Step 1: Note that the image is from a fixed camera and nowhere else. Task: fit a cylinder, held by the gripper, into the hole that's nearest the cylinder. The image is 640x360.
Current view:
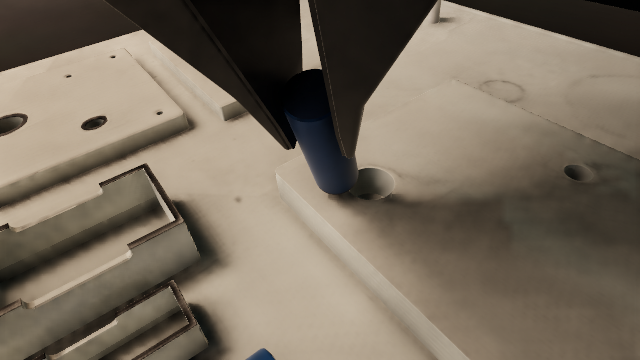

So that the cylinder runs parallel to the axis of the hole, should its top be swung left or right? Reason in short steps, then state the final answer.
Bottom at (336, 174)
30 mm back along its center line: (323, 132)
If it were straight, that would be at (331, 101)
The difference has a component of 7.8 px left
At about 3.38 px/mm, that's 7.8 / 3.38 = 2.3 mm
Its top leans asin(2.3 / 30) = 4° that way, so its bottom points right
Answer: right

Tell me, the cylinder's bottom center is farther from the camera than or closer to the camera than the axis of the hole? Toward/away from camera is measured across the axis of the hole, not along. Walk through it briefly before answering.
Bottom at (336, 174), hole at (370, 183)
Gap along the axis ≈ 6.3 mm
Pushed straight in, it lands at (337, 187)
Its miss has a component of 3.7 px closer to the camera
Scale that way ≈ 1.87 px/mm
Offset = 3.7 / 1.87 = 2.0 mm
Answer: closer

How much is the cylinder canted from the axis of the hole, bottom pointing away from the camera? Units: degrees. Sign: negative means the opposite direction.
24
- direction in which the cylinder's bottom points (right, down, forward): [0.16, 0.39, 0.91]
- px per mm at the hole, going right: 2.7
